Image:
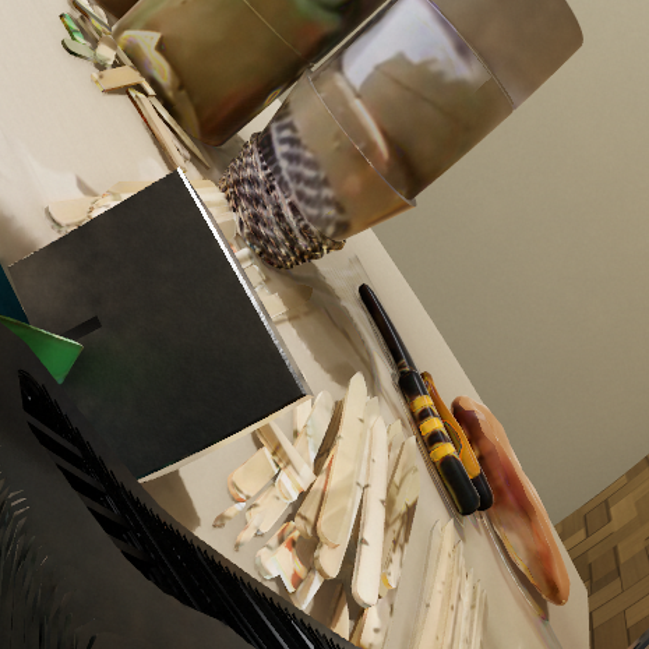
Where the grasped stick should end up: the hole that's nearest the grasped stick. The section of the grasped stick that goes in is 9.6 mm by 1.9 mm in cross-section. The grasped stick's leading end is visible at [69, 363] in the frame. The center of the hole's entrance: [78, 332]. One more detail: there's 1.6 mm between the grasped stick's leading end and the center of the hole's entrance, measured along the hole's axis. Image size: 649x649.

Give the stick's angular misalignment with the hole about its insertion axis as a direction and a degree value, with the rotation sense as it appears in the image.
anticlockwise 33 deg
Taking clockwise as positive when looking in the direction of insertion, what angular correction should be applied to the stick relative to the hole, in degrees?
33°
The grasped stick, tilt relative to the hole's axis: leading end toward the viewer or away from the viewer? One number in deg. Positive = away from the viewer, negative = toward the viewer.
0
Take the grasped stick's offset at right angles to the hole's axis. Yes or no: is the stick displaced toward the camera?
Yes
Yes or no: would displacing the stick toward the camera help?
No
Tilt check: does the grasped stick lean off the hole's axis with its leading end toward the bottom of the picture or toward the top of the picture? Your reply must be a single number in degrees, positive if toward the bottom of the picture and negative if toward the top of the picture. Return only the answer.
1
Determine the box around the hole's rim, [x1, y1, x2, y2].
[55, 315, 102, 348]
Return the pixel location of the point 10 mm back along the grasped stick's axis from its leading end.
[49, 358]
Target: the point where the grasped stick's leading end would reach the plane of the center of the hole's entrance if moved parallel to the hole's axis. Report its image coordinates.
[72, 364]
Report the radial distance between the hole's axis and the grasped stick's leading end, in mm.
7 mm
